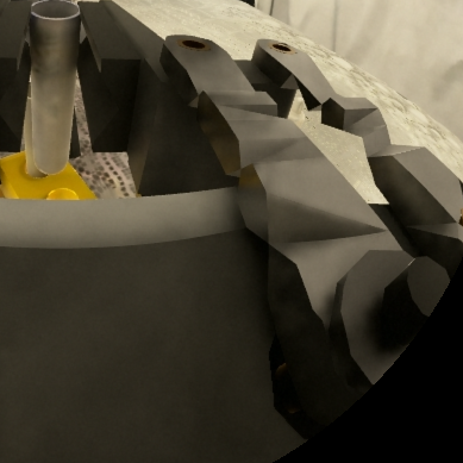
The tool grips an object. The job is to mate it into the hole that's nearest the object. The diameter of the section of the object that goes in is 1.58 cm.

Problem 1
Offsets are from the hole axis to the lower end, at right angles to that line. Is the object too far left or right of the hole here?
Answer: left

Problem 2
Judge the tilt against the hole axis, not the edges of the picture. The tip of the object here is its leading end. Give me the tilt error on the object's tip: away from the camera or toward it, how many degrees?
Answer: Away from the camera, 3°

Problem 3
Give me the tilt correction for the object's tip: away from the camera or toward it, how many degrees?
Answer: Toward the camera, 3°

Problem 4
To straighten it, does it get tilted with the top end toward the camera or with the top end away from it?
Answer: Top away
